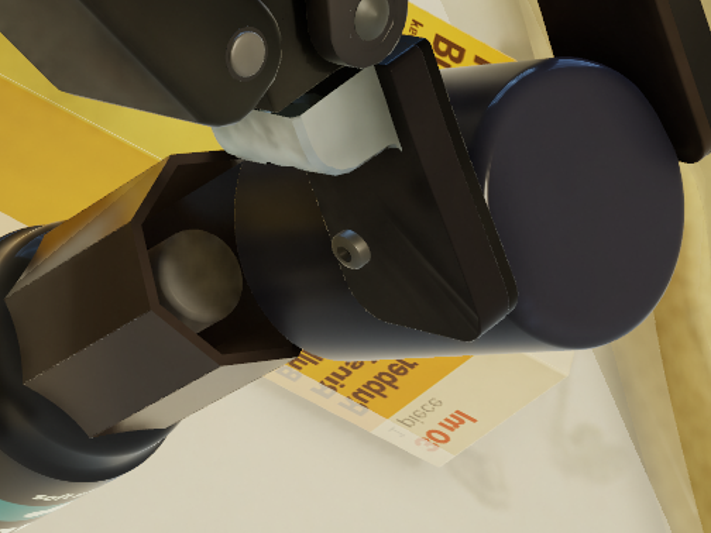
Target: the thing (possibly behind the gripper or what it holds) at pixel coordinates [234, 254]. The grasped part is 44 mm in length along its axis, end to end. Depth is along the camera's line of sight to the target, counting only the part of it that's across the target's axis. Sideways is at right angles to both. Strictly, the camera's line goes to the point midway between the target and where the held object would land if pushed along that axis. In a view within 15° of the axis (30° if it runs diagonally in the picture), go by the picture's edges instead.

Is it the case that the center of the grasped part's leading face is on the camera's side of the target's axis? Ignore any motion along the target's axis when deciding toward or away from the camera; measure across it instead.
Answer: No
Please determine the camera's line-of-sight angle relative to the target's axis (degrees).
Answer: 35°
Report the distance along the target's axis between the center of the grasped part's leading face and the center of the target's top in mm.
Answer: 5.1 mm
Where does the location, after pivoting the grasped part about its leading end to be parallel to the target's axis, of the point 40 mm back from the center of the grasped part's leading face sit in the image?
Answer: (521, 118)
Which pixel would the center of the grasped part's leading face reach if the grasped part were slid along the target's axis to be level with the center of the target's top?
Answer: (322, 232)
